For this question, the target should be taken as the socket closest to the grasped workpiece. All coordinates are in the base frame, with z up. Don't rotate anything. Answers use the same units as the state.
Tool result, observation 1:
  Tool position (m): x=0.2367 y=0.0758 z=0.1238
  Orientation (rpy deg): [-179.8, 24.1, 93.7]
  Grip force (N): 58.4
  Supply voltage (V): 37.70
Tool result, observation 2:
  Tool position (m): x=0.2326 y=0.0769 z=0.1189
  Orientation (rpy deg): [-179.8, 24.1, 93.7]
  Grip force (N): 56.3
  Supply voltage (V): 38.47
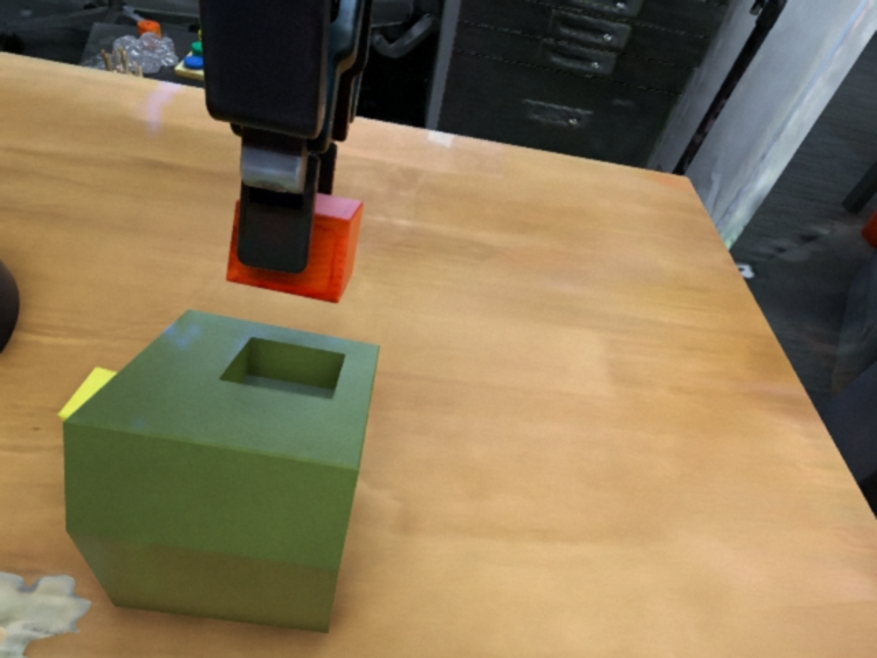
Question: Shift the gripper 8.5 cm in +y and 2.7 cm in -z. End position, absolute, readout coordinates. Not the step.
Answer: x=0.2326 y=0.1619 z=0.0919
